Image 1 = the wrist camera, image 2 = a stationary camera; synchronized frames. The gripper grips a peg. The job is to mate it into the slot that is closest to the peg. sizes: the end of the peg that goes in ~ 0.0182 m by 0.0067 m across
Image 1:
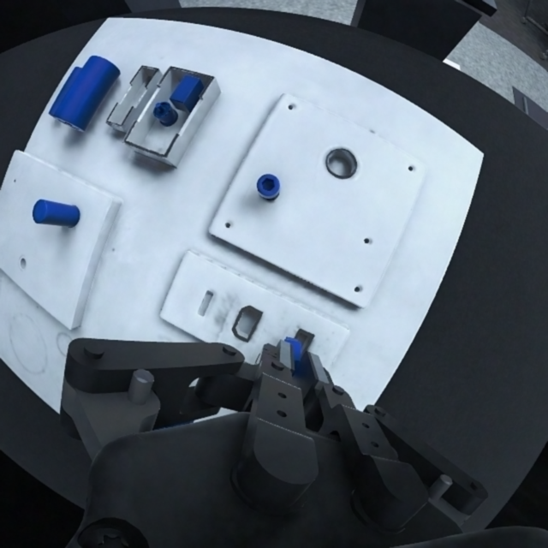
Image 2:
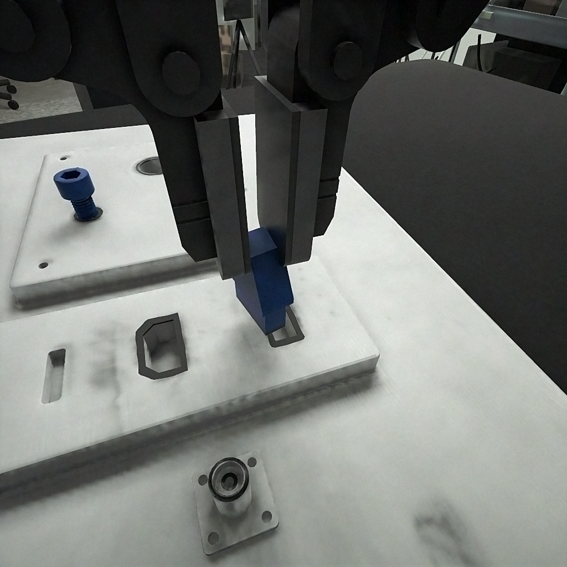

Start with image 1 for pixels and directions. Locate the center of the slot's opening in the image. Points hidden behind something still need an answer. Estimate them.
[298, 348]
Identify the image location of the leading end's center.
[288, 351]
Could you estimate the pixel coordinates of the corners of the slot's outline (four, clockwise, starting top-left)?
[300, 332], [311, 337], [296, 362], [286, 358]
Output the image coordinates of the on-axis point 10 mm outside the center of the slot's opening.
[299, 353]
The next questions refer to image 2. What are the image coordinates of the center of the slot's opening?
[276, 315]
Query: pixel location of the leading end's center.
[259, 310]
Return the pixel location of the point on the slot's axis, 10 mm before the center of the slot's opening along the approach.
[277, 294]
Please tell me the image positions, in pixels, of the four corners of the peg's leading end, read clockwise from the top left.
[236, 296], [254, 288], [285, 326], [265, 335]
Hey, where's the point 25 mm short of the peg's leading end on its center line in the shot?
[256, 244]
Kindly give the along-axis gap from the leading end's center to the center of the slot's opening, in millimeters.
7.7 mm
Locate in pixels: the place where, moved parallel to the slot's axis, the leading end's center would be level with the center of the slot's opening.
[260, 326]
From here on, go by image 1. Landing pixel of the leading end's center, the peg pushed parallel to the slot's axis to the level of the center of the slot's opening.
[287, 347]
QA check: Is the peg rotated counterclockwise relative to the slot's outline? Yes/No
Yes
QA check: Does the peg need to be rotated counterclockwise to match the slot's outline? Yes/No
No
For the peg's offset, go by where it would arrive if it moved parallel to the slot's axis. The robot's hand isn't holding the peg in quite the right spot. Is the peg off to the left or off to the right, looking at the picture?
It's off to the left.
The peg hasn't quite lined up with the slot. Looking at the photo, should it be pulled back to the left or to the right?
It should be pulled back to the right.
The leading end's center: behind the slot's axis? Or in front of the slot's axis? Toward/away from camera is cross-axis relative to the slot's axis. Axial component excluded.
In front
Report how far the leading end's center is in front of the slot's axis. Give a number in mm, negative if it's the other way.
1.4
